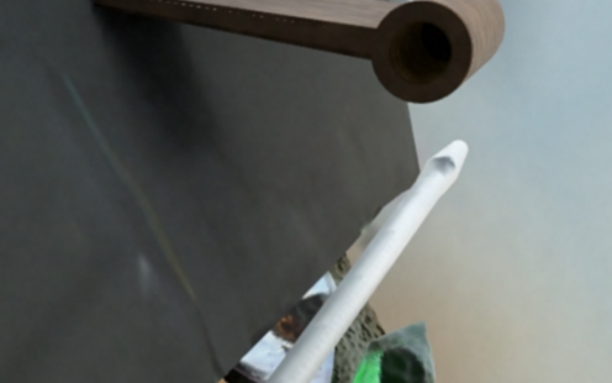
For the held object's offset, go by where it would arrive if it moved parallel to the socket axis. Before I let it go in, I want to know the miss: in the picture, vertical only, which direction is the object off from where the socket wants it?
Down
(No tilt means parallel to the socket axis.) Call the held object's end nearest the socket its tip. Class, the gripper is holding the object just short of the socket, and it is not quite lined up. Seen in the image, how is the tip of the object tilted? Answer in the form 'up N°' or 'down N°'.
up 10°
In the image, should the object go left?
Yes
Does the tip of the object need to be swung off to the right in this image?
No.
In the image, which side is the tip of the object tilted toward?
Right
